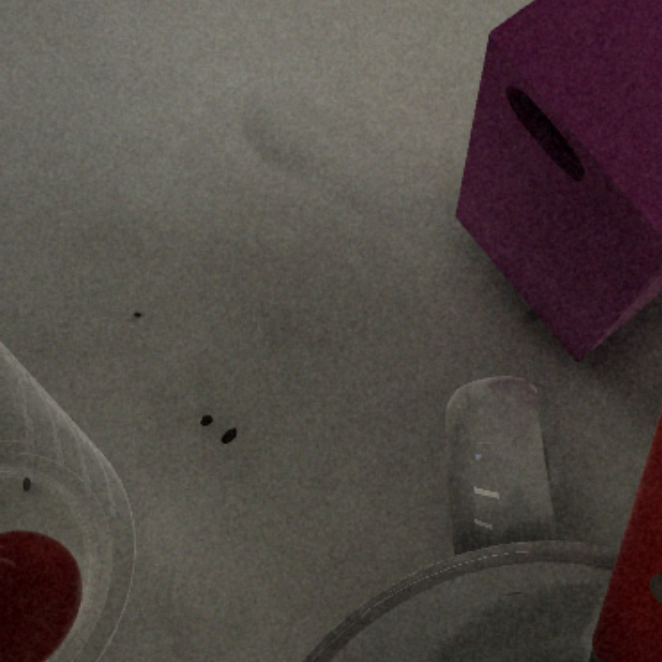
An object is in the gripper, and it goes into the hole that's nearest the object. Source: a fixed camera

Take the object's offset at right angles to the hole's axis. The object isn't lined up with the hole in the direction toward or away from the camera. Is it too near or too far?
Too near
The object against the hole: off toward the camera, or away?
toward the camera
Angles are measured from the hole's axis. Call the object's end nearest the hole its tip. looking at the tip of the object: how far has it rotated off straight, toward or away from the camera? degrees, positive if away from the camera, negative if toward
+4.8°
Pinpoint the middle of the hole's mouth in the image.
(545,133)
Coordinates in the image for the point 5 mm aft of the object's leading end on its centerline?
(34,575)
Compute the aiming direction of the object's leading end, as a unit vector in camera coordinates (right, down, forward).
[0.64, -0.68, 0.37]
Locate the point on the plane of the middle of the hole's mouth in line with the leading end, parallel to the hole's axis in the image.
(568,159)
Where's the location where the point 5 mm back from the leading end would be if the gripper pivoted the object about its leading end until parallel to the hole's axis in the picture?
(31,571)
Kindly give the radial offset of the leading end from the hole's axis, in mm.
5.6 mm
